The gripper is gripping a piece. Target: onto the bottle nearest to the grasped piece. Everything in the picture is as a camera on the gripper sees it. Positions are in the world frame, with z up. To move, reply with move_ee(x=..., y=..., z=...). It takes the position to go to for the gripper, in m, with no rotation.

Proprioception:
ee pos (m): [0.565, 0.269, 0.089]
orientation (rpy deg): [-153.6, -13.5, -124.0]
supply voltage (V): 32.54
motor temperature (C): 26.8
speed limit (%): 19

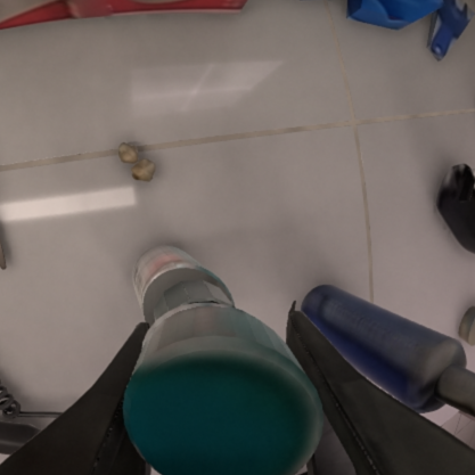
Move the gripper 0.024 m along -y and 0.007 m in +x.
move_ee(x=0.572, y=0.245, z=0.089)
